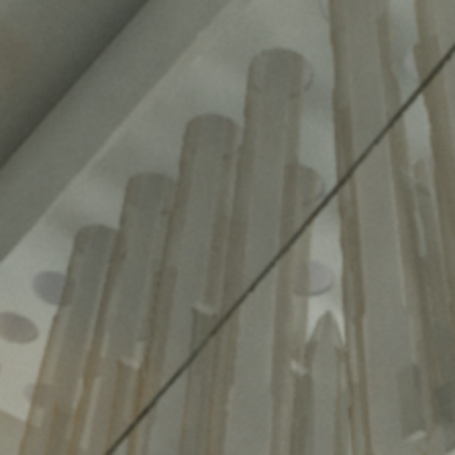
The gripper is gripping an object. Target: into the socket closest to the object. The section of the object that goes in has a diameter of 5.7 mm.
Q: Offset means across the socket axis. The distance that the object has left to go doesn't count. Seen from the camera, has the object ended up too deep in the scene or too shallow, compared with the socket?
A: Too shallow
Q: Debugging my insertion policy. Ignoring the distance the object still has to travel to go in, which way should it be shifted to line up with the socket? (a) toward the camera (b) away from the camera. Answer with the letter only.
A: b
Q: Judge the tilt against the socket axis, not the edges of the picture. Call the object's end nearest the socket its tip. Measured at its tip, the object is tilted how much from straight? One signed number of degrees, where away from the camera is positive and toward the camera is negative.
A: +7°
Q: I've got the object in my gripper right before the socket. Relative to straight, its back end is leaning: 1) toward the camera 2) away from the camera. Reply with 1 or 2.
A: 1
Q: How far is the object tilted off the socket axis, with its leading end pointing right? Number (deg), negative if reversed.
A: 2
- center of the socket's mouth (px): [306, 279]
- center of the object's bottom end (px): [328, 310]
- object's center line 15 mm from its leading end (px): [324, 372]
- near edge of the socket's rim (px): [307, 262]
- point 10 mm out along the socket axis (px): [305, 320]
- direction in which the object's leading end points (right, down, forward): [0.01, -0.47, 0.88]
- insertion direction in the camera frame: [-0.02, -0.58, 0.81]
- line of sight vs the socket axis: 50 degrees
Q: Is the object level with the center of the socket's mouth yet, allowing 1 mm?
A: no
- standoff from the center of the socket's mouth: 11 mm
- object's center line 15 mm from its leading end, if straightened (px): [327, 379]
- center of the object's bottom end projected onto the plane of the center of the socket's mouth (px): [329, 264]
